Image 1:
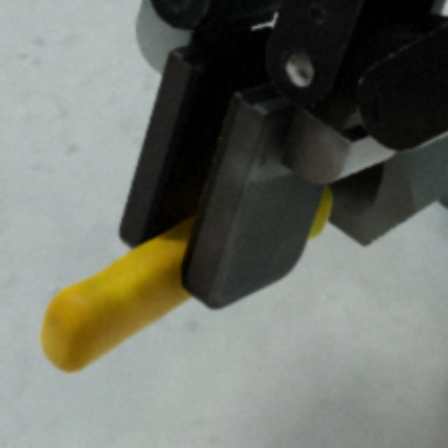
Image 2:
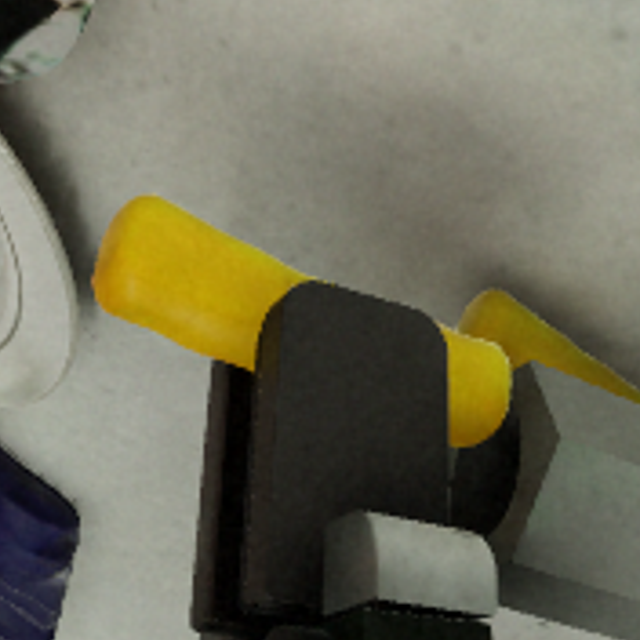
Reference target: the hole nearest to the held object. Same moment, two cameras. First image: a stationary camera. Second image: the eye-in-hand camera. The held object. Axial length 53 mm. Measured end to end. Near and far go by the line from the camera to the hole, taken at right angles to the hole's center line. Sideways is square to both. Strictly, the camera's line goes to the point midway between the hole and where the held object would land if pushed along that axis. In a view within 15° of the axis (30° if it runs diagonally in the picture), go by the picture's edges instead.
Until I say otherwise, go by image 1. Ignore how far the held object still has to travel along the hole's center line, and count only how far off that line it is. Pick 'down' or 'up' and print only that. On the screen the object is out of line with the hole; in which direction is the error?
down
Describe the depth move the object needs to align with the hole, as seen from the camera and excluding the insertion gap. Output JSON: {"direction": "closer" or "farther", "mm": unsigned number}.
{"direction": "closer", "mm": 8.9}
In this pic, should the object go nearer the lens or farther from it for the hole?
Nearer
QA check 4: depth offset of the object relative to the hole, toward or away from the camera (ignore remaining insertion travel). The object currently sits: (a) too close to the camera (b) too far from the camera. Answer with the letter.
b
